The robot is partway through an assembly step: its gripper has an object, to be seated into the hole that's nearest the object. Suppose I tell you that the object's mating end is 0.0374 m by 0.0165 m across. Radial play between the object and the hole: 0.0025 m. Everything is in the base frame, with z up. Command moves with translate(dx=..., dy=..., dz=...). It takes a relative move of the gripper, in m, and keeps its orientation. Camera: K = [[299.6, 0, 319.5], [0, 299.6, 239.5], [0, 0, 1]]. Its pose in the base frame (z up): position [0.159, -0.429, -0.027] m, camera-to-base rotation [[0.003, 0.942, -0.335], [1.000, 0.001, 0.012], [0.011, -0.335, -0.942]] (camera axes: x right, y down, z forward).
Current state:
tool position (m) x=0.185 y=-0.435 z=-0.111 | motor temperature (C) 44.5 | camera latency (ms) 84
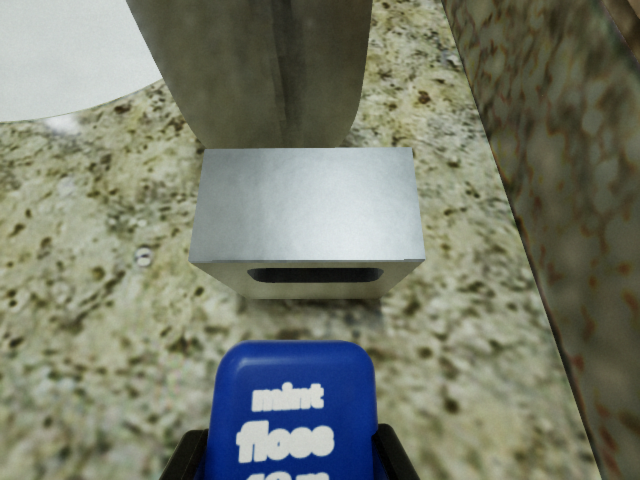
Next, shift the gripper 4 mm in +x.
translate(dx=0.004, dy=0.000, dz=0.000)
